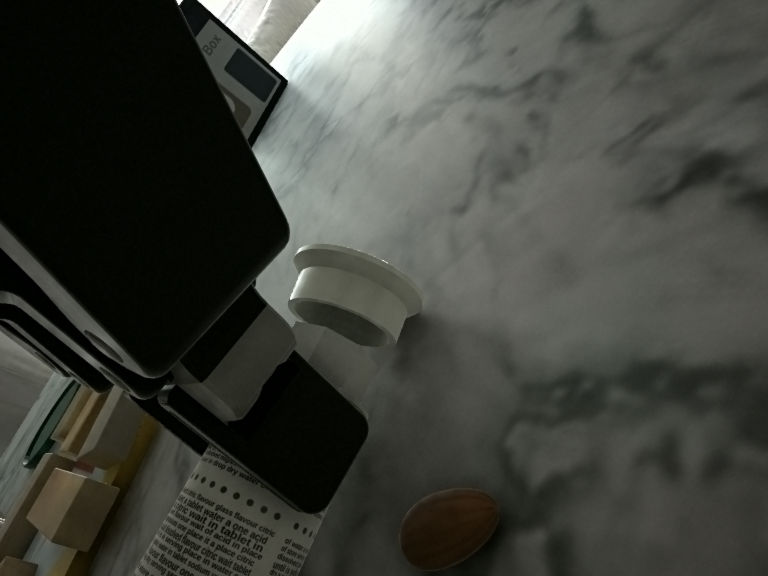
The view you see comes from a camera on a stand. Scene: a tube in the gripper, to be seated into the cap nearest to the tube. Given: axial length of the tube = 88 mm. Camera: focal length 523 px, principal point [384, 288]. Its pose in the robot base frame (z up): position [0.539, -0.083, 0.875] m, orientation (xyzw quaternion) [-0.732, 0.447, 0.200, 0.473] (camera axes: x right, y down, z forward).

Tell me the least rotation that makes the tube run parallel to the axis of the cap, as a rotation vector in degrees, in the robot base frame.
[2, -7, -2]
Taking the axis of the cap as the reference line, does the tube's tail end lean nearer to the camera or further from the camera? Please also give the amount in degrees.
5 degrees nearer
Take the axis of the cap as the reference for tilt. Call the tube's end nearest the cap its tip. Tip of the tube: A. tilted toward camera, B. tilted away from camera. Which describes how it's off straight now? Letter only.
B
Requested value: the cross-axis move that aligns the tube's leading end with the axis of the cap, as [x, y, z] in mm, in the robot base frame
[-0.1, 0.4, -0.1]
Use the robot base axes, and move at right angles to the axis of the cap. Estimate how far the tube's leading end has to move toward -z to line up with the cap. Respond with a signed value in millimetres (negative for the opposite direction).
0
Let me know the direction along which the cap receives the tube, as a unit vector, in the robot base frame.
[0.95, 0.31, 0.04]
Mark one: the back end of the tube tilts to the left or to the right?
left
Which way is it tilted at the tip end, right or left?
right
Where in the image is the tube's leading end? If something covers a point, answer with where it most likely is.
[332, 348]
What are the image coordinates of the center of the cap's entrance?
[341, 325]
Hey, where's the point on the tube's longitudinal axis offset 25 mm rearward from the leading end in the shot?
[283, 443]
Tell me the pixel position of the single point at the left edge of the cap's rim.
[293, 306]
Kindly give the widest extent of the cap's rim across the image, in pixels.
102
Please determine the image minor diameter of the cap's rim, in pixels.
29
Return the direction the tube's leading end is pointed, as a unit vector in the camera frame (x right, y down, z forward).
[0.40, -0.80, 0.46]
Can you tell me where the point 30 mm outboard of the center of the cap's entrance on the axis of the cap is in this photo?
[294, 443]
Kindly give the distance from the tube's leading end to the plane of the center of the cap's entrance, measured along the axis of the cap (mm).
6
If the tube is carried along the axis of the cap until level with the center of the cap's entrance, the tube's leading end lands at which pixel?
[342, 325]
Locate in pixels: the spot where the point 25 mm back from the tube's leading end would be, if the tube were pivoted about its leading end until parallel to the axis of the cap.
[292, 449]
